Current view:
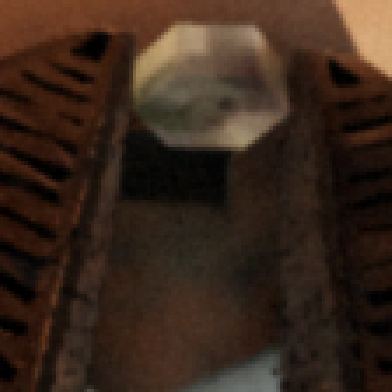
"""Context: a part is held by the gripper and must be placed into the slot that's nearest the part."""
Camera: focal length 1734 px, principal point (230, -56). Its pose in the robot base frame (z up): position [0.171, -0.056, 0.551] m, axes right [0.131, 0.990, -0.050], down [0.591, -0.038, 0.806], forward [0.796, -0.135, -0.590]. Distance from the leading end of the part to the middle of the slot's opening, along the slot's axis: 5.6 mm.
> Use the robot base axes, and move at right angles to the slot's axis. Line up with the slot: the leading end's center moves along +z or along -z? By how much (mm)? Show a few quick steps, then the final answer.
Move right ≈ -4.5 mm, along [0.22, 0.98, 0.04]
Move farther from the camera ≈ -1.8 mm, along [0.01, 0.04, -1.00]
z: -4.5 × 0.04 + -1.8 × -1.0 = 1.6 mm
Final answer: 1.6 mm +z

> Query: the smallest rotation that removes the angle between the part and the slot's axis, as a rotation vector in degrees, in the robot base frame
[0, 2, 1]

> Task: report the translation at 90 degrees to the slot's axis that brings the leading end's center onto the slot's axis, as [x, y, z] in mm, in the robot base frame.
[-1.0, -4.5, 1.6]

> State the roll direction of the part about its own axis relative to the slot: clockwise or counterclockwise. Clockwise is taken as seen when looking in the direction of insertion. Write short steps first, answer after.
Across its leading end, its midline runs from (157, 122) to (252, 124)
Matched to the slot, that would run from (158, 118) to (252, 127)
So it's rolled about 5° counterclockwise
Final answer: Counterclockwise

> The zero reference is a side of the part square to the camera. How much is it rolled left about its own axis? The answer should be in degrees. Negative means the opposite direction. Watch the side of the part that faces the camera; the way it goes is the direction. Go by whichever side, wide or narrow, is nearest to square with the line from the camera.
-9

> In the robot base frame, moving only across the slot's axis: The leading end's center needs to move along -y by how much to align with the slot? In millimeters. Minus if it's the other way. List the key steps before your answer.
Move right ≈ -4.5 mm, along [0.22, 0.98, 0.04]
Move farther from the camera ≈ -1.8 mm, along [0.01, 0.04, -1.00]
y: -4.5 × 0.98 + -1.8 × 0.04 = -4.5 mm
Final answer: 4.5

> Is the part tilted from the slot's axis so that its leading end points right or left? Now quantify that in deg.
0°

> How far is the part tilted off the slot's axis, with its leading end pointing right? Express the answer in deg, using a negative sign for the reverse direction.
0

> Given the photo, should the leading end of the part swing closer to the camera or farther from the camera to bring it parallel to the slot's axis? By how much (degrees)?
2° farther

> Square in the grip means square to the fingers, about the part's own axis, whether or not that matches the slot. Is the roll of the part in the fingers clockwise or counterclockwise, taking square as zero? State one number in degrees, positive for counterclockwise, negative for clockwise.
6

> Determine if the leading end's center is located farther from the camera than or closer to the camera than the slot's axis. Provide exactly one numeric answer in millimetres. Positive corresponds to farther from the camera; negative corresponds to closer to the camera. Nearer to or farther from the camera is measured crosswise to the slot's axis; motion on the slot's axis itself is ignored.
1.8

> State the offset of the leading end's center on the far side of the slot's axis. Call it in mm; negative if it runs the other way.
1.8
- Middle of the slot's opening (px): (148, 165)
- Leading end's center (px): (205, 123)
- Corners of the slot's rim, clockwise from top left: (68, 124), (233, 138), (229, 207), (60, 192)
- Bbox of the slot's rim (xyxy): [60, 124, 233, 207]
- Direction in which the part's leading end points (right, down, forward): [-0.10, 0.61, 0.78]
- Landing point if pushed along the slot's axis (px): (200, 154)
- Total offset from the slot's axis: 4.8 mm
